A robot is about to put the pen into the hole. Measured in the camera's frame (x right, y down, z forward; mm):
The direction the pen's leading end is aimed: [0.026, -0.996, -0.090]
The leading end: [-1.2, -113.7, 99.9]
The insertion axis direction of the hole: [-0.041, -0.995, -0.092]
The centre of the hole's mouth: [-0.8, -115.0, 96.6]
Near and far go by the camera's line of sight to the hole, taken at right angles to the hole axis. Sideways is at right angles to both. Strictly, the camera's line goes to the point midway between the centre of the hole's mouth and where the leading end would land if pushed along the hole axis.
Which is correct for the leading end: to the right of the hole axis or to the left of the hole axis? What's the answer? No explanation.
Left

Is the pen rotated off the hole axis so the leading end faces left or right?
Right

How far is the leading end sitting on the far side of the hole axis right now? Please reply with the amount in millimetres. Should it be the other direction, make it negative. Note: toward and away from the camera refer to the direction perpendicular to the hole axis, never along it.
3.1
